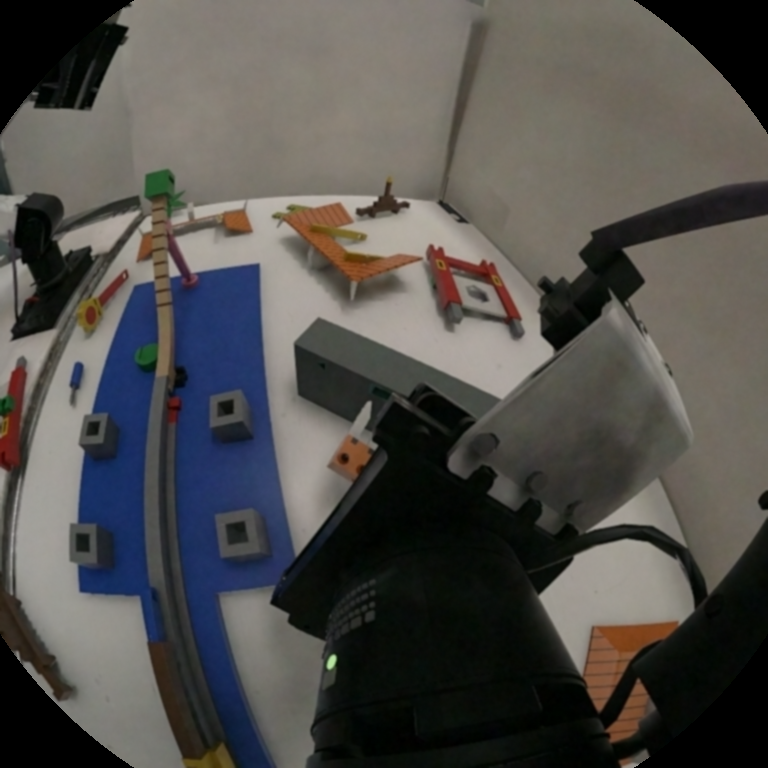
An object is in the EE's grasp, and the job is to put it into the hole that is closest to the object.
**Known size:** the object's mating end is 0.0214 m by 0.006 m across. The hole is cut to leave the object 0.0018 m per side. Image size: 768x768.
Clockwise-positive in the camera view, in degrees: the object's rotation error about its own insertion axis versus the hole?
16°
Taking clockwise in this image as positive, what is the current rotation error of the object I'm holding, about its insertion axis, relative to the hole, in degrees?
+16°
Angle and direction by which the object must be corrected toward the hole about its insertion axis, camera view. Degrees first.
16° counterclockwise
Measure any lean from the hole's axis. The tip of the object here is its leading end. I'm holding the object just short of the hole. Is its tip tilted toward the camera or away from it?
Toward the camera.
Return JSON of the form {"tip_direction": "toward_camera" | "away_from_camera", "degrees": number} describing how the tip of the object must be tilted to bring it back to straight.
{"tip_direction": "away_from_camera", "degrees": 5}
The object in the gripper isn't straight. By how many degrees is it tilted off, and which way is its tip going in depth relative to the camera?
5°, tip toward the camera
